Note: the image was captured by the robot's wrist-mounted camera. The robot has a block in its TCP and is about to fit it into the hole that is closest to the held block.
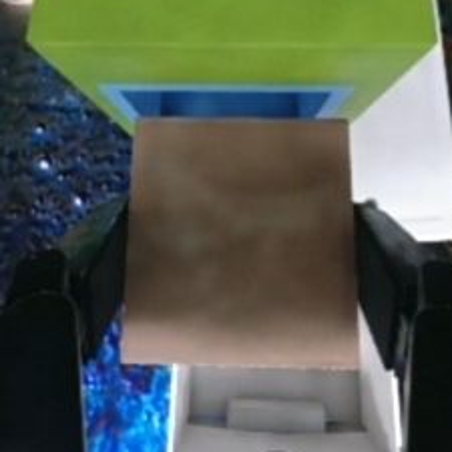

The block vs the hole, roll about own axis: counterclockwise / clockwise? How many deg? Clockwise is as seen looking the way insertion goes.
0°
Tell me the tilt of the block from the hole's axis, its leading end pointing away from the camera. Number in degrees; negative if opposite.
-5
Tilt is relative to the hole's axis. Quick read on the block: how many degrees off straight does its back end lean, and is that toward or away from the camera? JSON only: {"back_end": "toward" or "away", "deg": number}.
{"back_end": "away", "deg": 5}
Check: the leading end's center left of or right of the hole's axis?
Right
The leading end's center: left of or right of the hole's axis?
Right
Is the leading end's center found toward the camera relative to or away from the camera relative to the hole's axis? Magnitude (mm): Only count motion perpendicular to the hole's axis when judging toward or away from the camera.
Can't tell exactly from this view: probably between 7.0 mm toward and 5.0 mm away. I'd look again from closer, or from another side.
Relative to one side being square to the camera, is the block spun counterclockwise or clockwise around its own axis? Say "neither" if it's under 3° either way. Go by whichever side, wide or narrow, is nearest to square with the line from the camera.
neither
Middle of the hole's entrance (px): (227, 120)
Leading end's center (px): (239, 133)
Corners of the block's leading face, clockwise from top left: (133, 116), (349, 118), (309, 144), (169, 143)
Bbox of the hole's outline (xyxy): [118, 90, 332, 139]
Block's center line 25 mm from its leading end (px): (239, 211)
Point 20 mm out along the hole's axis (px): (226, 178)
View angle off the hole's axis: 75°
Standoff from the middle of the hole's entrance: 5.4 mm
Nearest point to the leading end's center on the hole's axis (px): (227, 135)
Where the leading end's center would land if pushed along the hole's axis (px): (239, 117)
